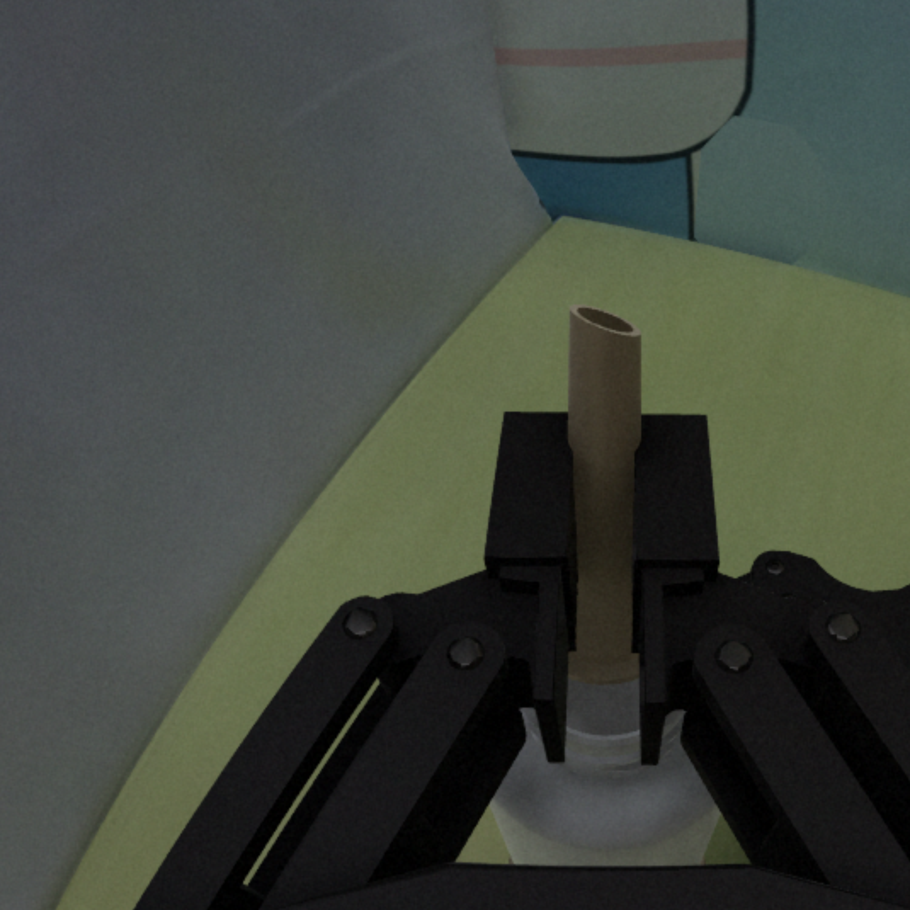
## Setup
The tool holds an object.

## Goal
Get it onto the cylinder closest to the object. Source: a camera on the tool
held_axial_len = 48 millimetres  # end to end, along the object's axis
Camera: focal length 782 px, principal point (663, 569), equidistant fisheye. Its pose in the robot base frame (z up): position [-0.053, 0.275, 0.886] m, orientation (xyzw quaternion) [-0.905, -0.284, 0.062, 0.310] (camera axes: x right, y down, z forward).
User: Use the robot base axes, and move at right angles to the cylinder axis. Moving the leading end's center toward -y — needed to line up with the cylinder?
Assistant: Yes
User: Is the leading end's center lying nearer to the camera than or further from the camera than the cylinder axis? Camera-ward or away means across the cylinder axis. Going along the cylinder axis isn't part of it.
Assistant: Further
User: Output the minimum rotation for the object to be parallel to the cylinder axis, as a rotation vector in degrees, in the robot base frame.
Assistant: [2, 2, 0]
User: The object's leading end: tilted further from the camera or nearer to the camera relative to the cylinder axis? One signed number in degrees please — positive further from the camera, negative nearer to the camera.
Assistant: -2
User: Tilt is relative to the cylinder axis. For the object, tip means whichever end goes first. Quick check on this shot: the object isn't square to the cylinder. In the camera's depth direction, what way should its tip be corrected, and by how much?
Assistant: Away from the camera, 2°
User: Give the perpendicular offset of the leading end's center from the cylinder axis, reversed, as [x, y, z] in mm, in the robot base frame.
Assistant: [4.1, -5.1, 0.0]
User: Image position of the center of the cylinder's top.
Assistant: (606, 662)
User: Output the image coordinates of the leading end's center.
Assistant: (604, 615)
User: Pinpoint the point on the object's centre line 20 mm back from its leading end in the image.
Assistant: (604, 514)
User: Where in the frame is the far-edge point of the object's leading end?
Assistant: (604, 554)
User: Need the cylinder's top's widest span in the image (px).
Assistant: 178
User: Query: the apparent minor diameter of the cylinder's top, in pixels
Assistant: 155
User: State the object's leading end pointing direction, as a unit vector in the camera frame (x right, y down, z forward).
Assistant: [-0.06, 0.63, 0.78]
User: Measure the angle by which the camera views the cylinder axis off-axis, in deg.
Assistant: 30
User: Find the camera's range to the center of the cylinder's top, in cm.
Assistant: 10.3 cm
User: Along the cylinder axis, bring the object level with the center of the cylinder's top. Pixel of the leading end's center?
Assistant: (604, 620)
